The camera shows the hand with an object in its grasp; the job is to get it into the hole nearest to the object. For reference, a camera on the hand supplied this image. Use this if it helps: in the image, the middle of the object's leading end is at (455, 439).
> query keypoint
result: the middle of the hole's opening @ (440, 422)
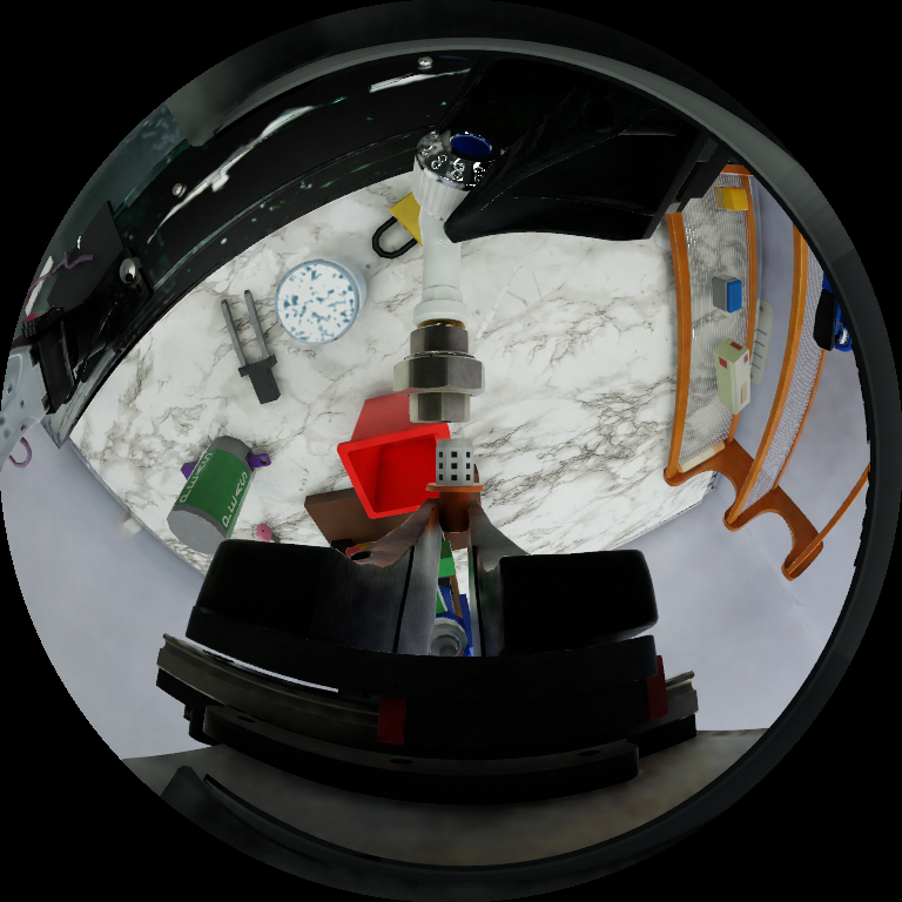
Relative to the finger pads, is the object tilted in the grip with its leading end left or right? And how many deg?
0.9° right

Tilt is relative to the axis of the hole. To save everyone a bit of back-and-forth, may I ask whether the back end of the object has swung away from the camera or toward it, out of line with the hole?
Toward

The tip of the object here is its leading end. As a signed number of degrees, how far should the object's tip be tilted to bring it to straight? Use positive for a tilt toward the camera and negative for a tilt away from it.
+6.8°
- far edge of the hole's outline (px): (440, 422)
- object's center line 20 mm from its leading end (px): (455, 483)
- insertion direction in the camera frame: [-0.01, -1.00, -0.09]
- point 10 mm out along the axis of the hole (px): (440, 444)
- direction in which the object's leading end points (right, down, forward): [0.00, -1.00, 0.03]
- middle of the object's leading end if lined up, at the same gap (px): (440, 439)
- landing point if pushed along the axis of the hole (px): (455, 422)
